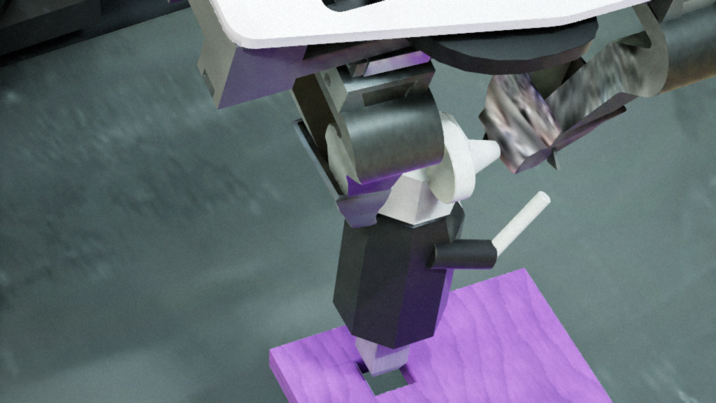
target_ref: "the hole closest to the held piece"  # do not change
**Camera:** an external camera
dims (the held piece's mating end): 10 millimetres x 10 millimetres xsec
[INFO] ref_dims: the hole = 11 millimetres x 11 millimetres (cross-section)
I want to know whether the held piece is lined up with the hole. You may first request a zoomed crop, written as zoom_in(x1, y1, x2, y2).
zoom_in(290, 203, 490, 403)
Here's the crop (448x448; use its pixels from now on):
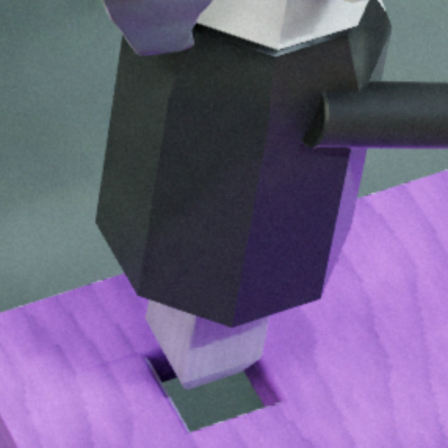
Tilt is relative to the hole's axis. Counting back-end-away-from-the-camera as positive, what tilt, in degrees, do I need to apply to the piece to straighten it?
2 degrees
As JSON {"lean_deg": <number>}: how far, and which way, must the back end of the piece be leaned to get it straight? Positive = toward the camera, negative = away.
{"lean_deg": -2}
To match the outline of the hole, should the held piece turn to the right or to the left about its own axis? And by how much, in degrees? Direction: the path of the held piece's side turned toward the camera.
2° left
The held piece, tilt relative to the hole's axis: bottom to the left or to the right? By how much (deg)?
4° left
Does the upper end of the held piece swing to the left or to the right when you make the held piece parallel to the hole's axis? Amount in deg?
4° left
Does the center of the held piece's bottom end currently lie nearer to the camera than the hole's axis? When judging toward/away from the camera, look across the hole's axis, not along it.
No
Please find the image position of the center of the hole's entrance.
(215, 376)
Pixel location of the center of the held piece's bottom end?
(200, 358)
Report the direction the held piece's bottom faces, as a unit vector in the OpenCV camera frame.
[-0.10, 0.65, 0.75]
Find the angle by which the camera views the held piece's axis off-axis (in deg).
37
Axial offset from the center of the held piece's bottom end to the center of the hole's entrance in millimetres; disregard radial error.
1.7 mm
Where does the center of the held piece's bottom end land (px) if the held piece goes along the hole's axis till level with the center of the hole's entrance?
(199, 367)
